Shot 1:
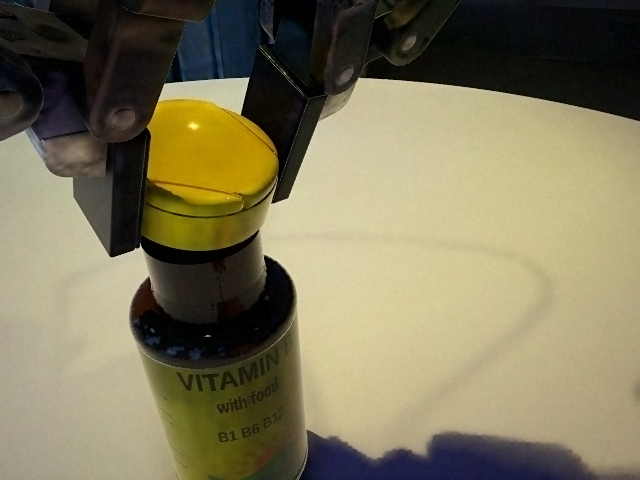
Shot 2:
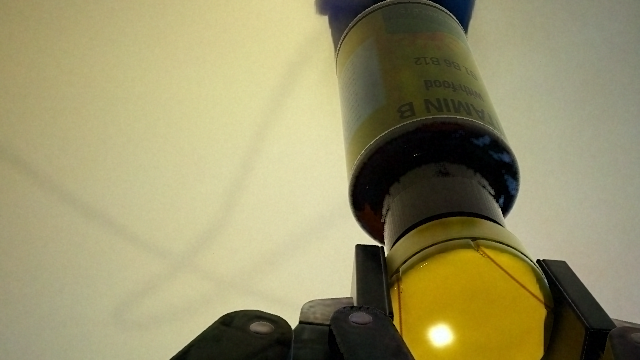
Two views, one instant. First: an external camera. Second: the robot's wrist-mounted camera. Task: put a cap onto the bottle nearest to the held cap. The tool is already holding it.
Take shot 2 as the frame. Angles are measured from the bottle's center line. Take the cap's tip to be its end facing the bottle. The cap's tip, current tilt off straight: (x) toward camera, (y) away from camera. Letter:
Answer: y
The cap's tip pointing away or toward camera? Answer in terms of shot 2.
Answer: away
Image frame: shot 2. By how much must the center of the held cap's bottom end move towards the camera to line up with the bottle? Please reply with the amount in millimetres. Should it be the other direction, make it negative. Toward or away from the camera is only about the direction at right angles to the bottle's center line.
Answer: 0.2
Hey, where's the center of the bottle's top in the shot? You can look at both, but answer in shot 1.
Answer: (201, 229)
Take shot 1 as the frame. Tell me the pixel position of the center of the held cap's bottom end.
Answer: (195, 194)
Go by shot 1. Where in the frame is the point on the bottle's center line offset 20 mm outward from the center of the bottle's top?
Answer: (188, 162)
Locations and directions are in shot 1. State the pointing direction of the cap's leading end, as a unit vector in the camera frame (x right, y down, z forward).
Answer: [-0.23, 0.68, 0.70]
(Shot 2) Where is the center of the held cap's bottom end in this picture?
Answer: (456, 288)
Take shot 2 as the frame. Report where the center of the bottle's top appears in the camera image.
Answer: (449, 256)
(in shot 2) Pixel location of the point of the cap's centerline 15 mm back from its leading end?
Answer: (466, 323)
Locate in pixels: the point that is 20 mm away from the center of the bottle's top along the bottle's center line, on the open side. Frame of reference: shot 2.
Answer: (465, 318)
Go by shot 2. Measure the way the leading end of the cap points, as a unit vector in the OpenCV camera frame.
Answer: [0.02, -0.37, 0.93]
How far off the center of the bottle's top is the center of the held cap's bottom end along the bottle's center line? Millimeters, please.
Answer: 10.5 mm
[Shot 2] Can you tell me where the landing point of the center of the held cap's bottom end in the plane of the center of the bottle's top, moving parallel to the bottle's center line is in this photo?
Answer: (448, 257)
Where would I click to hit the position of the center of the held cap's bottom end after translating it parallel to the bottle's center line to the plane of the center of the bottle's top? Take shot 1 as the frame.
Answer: (201, 228)
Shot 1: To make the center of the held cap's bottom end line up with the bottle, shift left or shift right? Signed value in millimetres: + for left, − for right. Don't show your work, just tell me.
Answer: 0.1
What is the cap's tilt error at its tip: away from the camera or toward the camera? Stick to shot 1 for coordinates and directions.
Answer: The tip is off by 14.9° away from the camera.
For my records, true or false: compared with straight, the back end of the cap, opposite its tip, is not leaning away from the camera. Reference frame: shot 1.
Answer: True
